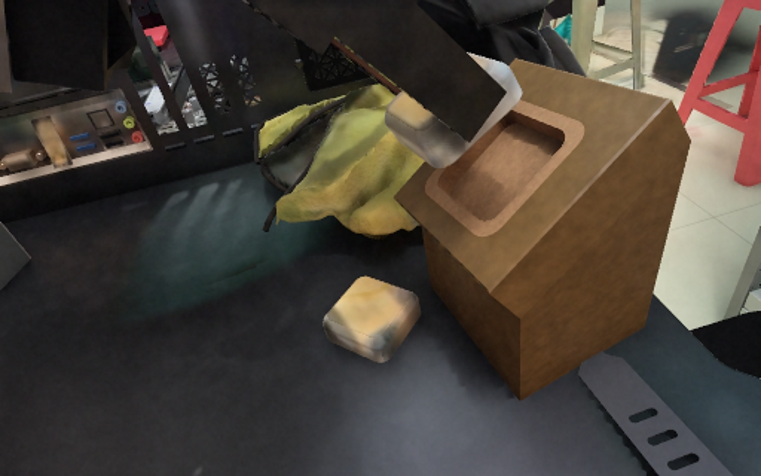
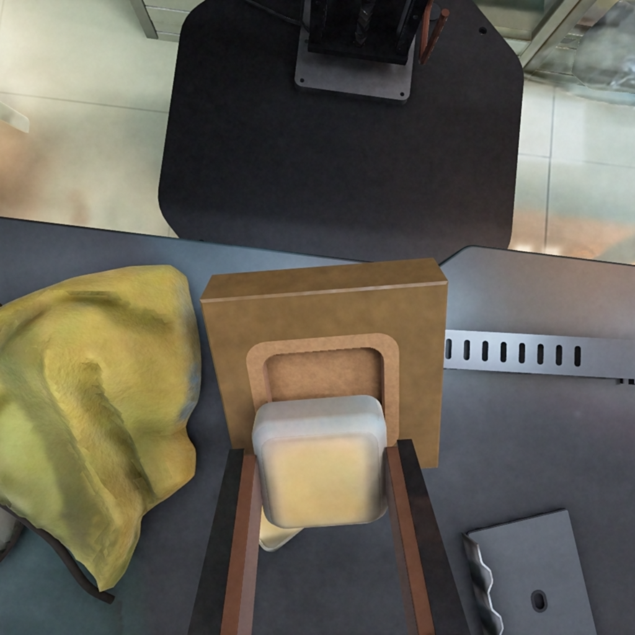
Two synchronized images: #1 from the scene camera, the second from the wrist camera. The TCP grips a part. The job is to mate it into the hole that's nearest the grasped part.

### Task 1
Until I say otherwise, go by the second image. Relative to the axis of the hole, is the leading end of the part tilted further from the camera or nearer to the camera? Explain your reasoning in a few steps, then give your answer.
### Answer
Leading end at x=321, y=449
10 mm back along its center line: x=322, y=473
If it were straight, that would be at x=322, y=477
The difference has a component of 3.3 px nearer to the camera
At about 2.81 px/mm, that's 3.3 / 2.81 = 1.2 mm
Its rear end leans asin(1.2 / 10) = 7° that way, so its leading end points further from the camera
Answer: Further
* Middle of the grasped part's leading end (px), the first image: x=456, y=119
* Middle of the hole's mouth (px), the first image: x=495, y=161
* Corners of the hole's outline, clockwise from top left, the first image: x=502, y=105, x=572, y=134, x=487, y=227, x=432, y=183
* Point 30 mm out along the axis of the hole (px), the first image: x=443, y=103
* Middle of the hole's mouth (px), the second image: x=326, y=400
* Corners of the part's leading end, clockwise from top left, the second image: x=253, y=400, x=380, y=391, x=384, y=493, x=268, y=501
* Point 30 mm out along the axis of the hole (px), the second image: x=328, y=472
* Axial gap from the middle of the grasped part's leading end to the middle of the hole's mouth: 21.8 mm
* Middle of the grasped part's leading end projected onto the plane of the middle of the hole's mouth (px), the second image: x=321, y=400
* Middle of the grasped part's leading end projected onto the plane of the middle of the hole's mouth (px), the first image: x=493, y=159
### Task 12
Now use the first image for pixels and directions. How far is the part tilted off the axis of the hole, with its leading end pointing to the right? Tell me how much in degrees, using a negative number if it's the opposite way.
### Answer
-7
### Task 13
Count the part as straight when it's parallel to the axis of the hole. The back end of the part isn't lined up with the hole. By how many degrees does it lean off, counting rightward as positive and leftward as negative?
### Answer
+7°
